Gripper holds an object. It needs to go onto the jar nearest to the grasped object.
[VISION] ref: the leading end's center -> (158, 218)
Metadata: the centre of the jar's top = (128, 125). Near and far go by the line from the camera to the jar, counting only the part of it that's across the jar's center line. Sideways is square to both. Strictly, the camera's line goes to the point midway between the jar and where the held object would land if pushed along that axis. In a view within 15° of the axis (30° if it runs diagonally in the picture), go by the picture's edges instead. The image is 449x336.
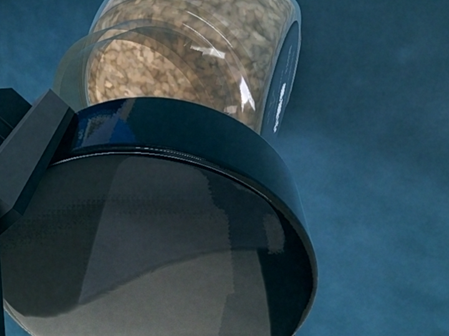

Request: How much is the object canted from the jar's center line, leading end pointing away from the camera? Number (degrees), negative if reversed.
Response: 9
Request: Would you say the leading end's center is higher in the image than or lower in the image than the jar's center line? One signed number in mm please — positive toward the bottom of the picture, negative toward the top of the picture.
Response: 23.8
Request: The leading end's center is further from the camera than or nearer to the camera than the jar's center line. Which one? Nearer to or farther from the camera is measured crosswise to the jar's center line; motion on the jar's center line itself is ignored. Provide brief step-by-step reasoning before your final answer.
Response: Leading end at (158, 218), jar at (128, 125)
Gap along the axis ≈ 27.4 mm
Pushed straight on, it lands at (202, 162)
Its miss has a component of 27.7 px nearer to the camera
Scale that way ≈ 2.53 px/mm
Offset = 27.7 / 2.53 = 10.9 mm
Answer: Nearer
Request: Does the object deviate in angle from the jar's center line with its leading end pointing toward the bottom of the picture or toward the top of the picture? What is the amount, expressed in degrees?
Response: 19 degrees up
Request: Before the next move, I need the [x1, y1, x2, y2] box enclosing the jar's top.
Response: [51, 29, 220, 207]
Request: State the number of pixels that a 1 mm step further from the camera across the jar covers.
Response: 2.4
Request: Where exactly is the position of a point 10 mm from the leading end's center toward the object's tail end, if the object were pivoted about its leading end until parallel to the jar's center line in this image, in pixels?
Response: (137, 246)
